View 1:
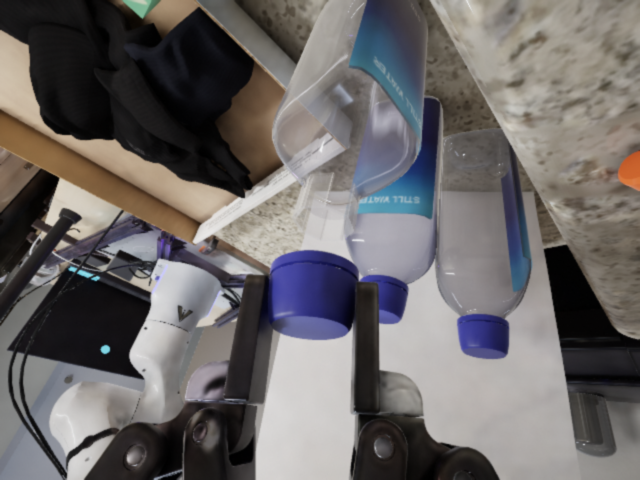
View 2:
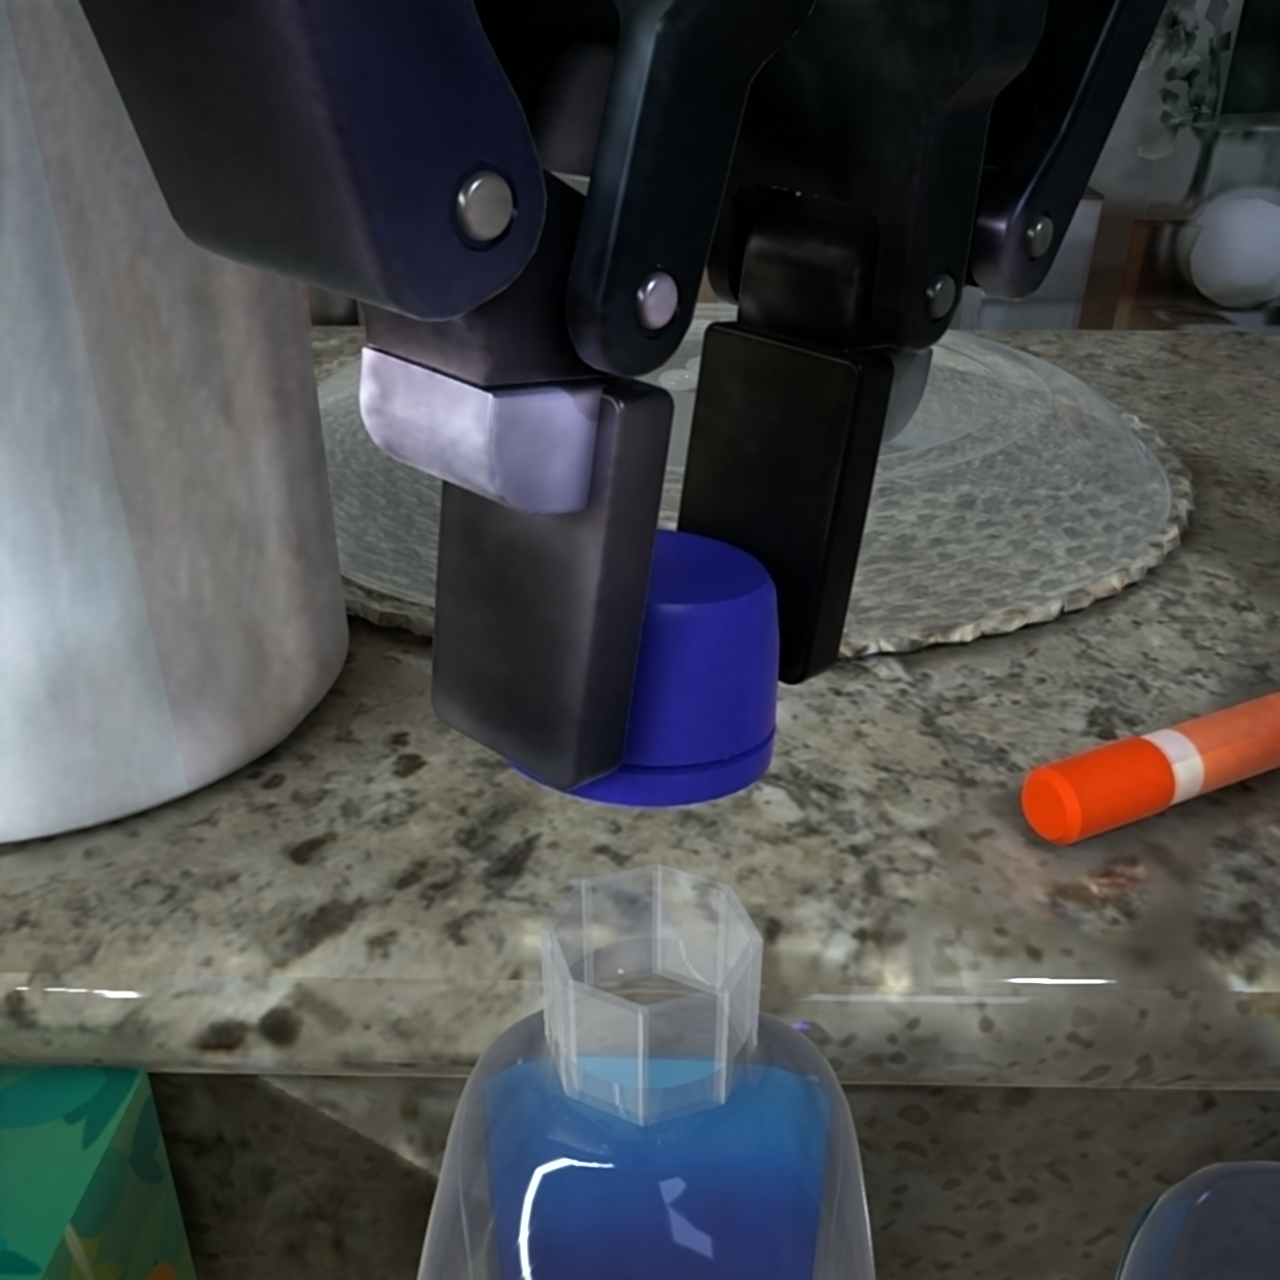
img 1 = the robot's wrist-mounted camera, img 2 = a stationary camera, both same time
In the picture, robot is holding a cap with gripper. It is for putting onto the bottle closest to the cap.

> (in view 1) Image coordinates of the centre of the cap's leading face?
(314, 270)
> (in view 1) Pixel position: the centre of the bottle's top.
(323, 224)
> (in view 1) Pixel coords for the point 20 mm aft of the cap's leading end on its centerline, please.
(310, 324)
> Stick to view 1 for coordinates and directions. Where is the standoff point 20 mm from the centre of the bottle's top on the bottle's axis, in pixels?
(312, 267)
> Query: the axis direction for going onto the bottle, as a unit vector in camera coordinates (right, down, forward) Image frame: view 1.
[0.20, -0.83, 0.52]
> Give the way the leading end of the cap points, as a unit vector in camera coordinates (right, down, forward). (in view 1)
[0.07, -0.84, 0.53]
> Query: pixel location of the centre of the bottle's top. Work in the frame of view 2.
(651, 933)
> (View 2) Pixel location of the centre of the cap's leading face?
(631, 742)
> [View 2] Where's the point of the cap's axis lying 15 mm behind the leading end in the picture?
(644, 619)
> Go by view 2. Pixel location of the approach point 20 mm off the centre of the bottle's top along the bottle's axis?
(652, 793)
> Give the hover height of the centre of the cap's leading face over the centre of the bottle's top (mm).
23.6 mm
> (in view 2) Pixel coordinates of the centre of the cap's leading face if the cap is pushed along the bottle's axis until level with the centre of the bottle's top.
(632, 906)
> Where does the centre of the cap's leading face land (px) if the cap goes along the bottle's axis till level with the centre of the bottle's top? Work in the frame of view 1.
(327, 218)
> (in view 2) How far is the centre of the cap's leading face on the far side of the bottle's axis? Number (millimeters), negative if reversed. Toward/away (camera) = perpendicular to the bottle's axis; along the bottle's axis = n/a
4.8
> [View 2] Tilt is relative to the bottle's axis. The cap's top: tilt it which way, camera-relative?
Toward the camera.
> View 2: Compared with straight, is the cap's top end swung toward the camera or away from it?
The top end is swung away from the camera.
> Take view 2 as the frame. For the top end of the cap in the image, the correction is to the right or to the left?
left
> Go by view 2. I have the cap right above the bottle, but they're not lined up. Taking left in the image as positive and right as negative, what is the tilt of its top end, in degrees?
-5°
